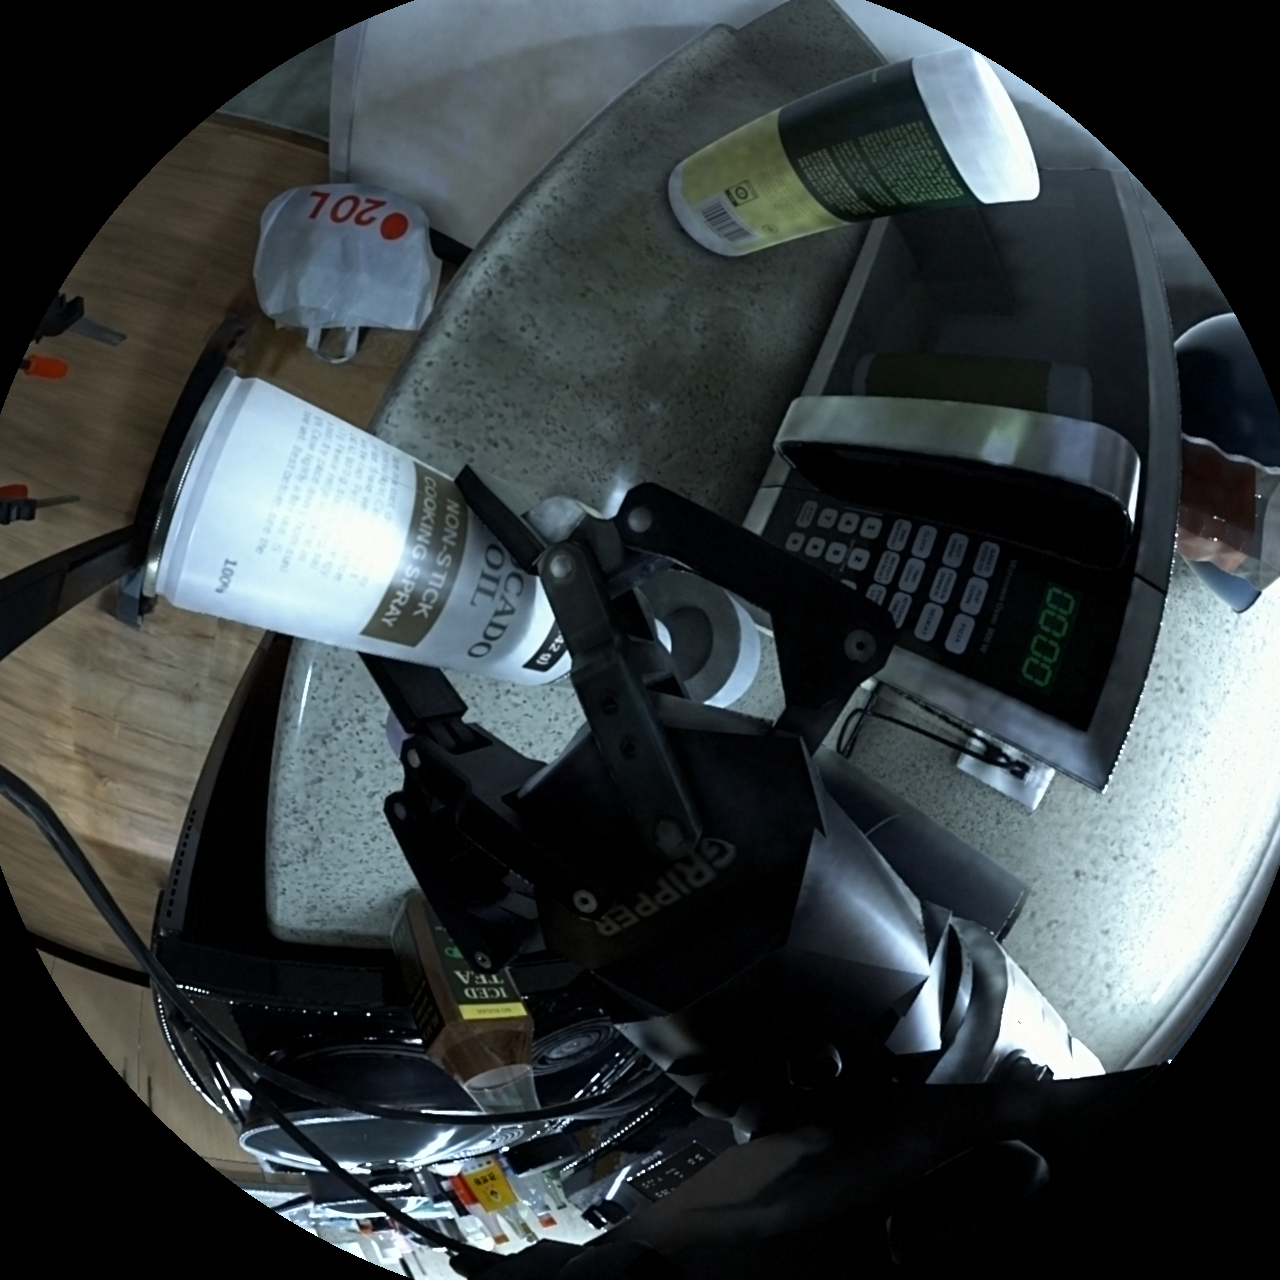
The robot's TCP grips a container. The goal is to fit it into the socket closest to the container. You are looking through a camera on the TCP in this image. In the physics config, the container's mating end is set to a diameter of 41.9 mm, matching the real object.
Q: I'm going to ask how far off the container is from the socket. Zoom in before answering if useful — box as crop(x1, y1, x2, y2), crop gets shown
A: crop(450, 420, 850, 820)
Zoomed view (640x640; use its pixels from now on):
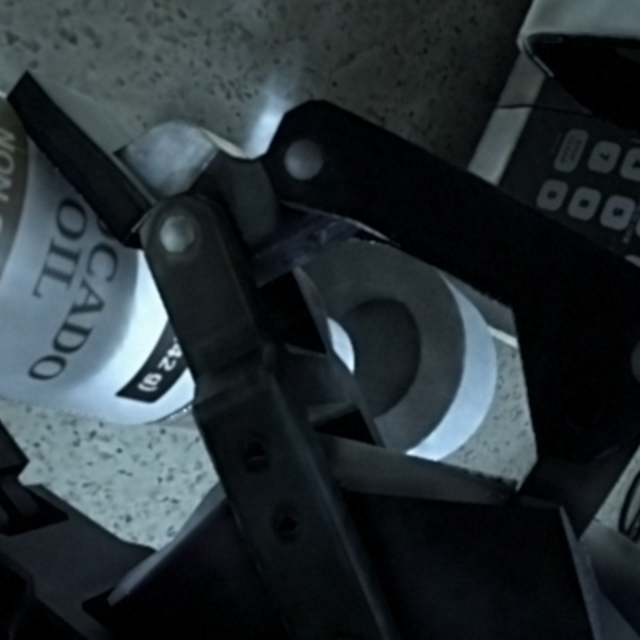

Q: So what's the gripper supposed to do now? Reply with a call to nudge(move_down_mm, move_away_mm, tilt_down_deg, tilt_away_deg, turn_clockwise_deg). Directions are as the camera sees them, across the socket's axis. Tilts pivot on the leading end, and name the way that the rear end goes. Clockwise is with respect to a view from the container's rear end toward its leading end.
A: nudge(-8.3, -9.8, 2, -7, 0)
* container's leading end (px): (309, 366)
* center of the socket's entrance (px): (352, 351)
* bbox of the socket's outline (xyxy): [288, 281, 421, 422]
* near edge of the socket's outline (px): (417, 372)
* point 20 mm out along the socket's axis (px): (325, 341)
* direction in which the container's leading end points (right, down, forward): [0.51, 0.20, 0.84]
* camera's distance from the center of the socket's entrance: 22.4 cm
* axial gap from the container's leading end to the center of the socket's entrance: 4 mm
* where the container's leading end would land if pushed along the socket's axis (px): (315, 368)
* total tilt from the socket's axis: 7°
